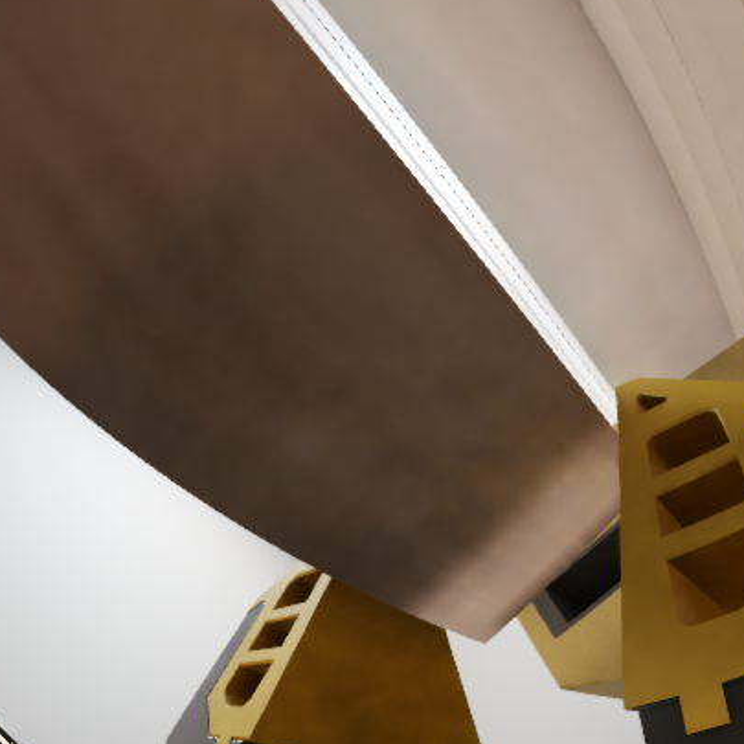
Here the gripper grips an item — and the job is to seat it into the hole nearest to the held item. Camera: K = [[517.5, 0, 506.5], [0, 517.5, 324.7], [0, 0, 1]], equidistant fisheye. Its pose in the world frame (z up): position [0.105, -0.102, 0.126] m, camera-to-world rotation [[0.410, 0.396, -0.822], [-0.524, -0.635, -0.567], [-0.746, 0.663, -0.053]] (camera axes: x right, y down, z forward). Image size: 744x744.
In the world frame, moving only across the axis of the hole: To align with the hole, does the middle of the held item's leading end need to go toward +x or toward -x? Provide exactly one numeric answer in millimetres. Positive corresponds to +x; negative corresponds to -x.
-9.9
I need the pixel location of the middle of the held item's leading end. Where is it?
[552, 547]
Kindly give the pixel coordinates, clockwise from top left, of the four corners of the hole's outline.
[544, 588], [674, 473], [705, 502], [567, 623]
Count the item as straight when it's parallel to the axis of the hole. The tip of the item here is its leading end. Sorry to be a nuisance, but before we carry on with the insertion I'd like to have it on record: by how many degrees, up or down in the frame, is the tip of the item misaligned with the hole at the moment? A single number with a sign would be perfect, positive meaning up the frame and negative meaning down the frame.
-2°
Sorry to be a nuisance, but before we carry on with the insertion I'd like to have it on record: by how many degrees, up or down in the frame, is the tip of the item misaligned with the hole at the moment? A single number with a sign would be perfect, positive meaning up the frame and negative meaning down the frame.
-2°
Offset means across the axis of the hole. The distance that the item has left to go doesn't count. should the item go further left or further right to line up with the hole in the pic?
further right
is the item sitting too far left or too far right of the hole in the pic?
too far left
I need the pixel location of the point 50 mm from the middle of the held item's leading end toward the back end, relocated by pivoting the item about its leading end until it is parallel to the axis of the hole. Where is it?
[394, 428]
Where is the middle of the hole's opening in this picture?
[623, 549]
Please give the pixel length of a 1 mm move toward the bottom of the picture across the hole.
3.2
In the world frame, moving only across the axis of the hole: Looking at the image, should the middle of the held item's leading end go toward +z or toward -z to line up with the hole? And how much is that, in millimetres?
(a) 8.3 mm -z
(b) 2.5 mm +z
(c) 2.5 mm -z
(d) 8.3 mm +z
a
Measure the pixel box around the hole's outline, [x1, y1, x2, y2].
[544, 473, 705, 623]
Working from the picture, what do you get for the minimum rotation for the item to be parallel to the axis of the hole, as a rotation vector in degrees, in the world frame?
[0, 0, -2]
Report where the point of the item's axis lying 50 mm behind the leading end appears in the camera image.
[392, 423]
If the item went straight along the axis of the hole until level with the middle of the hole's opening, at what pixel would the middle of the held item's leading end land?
[619, 592]
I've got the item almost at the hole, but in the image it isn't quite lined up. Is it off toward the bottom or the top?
bottom
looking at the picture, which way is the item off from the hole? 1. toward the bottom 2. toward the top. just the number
1
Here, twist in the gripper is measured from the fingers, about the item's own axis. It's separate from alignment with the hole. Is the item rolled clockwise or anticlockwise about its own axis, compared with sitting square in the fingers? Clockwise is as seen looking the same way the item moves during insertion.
Anticlockwise
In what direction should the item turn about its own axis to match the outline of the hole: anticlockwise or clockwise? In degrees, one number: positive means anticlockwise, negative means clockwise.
-6
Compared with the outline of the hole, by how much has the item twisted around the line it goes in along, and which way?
Anticlockwise, 6°.
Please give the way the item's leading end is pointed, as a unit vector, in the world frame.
[0.03, -1.00, 0.00]
